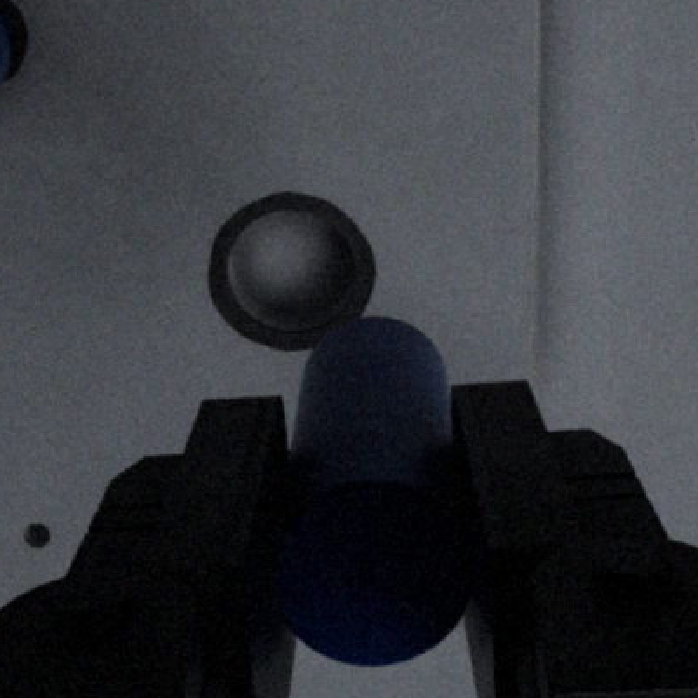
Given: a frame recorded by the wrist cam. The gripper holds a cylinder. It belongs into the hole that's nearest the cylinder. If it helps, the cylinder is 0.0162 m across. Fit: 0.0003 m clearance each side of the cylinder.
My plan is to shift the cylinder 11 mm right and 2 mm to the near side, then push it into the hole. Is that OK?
No. That move goes the wrong way. Tilt the cylinder's tail end 3.5° to the far side, pivoting on its leading end. Move the cylinder 11 mm left and 2 mm to the near side. Then push it straight in.
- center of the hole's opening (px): (292, 272)
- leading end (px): (375, 384)
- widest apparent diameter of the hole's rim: 131 px
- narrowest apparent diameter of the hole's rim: 122 px
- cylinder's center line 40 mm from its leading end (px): (373, 531)
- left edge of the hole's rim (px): (226, 268)
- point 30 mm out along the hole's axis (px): (279, 351)
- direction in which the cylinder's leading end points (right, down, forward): [-0.05, -0.28, 0.96]
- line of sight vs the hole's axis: 17.5°
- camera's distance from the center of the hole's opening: 19.2 cm
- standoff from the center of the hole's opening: 34 mm
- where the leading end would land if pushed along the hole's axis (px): (373, 291)
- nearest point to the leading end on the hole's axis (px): (277, 363)
